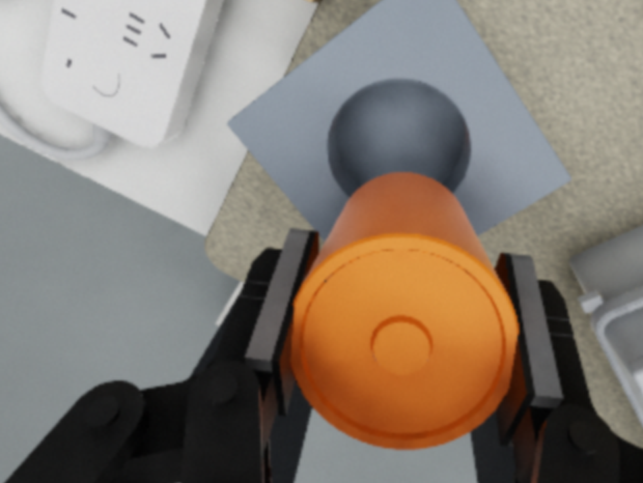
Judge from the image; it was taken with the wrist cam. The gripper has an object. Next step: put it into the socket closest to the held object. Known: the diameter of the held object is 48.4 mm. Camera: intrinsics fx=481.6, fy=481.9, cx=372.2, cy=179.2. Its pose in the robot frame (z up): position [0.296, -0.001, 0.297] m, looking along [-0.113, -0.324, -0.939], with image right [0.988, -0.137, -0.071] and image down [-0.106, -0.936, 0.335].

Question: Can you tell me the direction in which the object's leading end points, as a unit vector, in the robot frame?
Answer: [-0.03, -0.17, -0.99]

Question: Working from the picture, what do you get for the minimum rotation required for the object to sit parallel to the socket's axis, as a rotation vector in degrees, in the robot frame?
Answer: [10, -2, 0]

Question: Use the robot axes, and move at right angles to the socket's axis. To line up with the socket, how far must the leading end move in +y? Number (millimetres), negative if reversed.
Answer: 30.2

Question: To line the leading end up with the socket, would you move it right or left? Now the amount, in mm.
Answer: left, 3.2 mm

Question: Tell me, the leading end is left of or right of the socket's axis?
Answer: right

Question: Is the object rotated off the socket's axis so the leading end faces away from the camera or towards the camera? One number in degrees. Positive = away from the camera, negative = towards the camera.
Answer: 10

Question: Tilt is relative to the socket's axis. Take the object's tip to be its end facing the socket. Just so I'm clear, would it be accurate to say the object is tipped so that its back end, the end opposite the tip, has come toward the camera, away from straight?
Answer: Yes

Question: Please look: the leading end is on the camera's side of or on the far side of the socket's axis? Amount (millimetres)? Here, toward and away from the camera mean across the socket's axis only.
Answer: far side, 30.1 mm

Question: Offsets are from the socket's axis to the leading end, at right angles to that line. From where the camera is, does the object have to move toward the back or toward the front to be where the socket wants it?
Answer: front

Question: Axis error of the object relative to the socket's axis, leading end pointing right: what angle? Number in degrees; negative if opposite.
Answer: 0

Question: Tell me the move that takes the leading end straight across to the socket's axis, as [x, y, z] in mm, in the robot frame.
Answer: [1.7, 30.2, 0.0]

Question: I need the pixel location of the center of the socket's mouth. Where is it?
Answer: [398, 151]

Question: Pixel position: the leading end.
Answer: [402, 236]

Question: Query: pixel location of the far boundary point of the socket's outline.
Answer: [395, 217]

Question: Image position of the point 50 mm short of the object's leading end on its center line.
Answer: [402, 289]

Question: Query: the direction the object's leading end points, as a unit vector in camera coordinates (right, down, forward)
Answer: [0.06, -0.17, 0.98]

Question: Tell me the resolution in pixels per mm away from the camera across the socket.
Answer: 2.6

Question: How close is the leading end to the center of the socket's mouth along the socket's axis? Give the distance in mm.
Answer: Can't tell exactly at this size: probably 6 to 25 mm. A closer look would settle it.

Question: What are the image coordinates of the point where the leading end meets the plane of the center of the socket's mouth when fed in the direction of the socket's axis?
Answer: [403, 226]

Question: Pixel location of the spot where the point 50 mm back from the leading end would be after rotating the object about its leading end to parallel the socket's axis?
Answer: [400, 317]
